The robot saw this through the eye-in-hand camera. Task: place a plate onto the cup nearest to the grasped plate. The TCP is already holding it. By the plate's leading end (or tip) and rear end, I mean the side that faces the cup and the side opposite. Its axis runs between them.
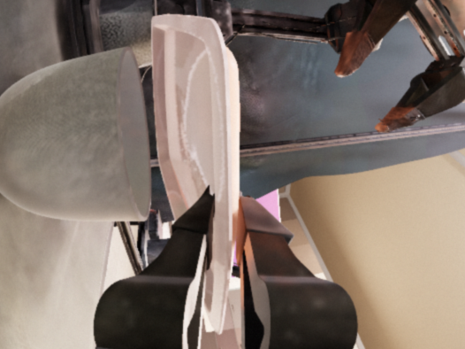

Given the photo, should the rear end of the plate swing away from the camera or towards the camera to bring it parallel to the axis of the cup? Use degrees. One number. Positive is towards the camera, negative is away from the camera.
10

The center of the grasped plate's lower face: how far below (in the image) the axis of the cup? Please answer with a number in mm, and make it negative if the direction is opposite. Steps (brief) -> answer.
Leading end at (168, 133), cup at (138, 133)
Gap along the axis ≈ 22.2 mm
Pushed straight on, it lands at (134, 136)
Its miss has a component of 3.3 px down in the image
Scale that way ≈ 1.47 px/mm
Offset = 3.3 / 1.47 = 2.2 mm
Answer: 2.2

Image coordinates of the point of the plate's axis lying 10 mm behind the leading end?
(183, 131)

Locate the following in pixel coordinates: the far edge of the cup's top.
(148, 132)

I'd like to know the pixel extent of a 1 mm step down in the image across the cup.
1.4

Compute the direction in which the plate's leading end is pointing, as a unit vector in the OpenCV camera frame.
[-0.95, 0.11, -0.28]

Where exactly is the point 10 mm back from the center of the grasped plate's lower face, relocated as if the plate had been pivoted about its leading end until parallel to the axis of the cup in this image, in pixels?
(183, 131)
